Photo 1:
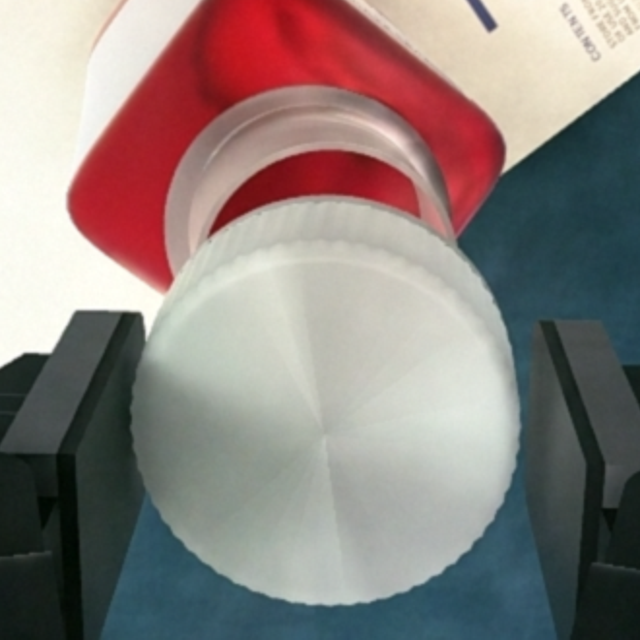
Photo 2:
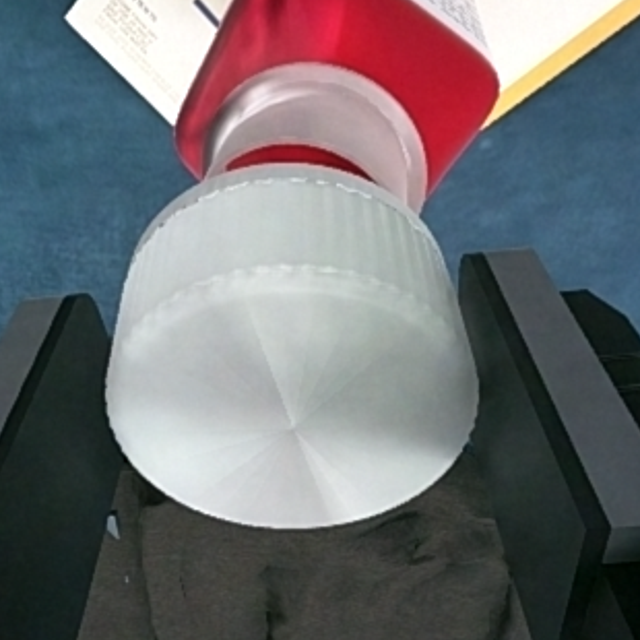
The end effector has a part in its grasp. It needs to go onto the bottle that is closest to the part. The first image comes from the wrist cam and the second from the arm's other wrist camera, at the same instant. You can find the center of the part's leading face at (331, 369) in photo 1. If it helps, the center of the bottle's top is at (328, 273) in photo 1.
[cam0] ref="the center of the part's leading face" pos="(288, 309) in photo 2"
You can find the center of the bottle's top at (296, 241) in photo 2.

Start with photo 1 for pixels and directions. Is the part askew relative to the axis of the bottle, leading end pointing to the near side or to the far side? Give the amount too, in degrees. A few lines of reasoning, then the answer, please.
Leading end at (331, 369)
10 mm back along its center line: (329, 402)
If it were straight, that would be at (344, 405)
The difference has a component of 7.3 px to the near side
At about 8.5 px/mm, that's 7.3 / 8.5 = 0.9 mm
Its back end leans asin(0.9 / 10) = 5° that way, so its leading end points to the far side
So: 5 deg to the far side
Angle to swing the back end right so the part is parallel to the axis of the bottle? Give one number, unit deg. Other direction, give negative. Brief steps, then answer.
Leading end at (331, 369)
10 mm back along its center line: (329, 402)
If it were straight, that would be at (344, 405)
The difference has a component of 13.5 px left
At about 9.36 px/mm, that's 13.5 / 9.36 = 1.4 mm
Its back end leans asin(1.4 / 10) = 8° that way, so its leading end points right
So: 8
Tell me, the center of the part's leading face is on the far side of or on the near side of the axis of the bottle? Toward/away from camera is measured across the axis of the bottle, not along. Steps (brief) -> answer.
Photo 1: leading end at (331, 369), bottle at (328, 273)
Photo 2: leading end at (288, 309), bottle at (296, 241)
Let g be the gap along the axis, d the offset away from photo 1's camera, and s the offset to the right in photo 1
s ≈ -3.7 mm
In photo 1 it looks 10.3 mm out along the axis: 0.34 g + 0.94 d + 0.03 s = 10.3
In photo 2 it looks 8.6 mm out along the axis: 0.54 g - 0.65 d + 0.53 s = 8.6
Solving: g = 22.9 mm, d = 2.8 mm
So: Far side
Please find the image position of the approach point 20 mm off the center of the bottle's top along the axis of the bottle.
(351, 328)
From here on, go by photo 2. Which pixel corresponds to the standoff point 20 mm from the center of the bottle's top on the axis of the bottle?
(276, 319)
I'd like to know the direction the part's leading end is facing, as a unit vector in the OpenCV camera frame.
[0.00, -0.64, 0.77]
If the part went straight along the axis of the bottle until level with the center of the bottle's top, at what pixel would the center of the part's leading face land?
(310, 219)
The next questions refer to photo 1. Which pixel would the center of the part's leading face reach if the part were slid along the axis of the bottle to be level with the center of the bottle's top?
(307, 302)
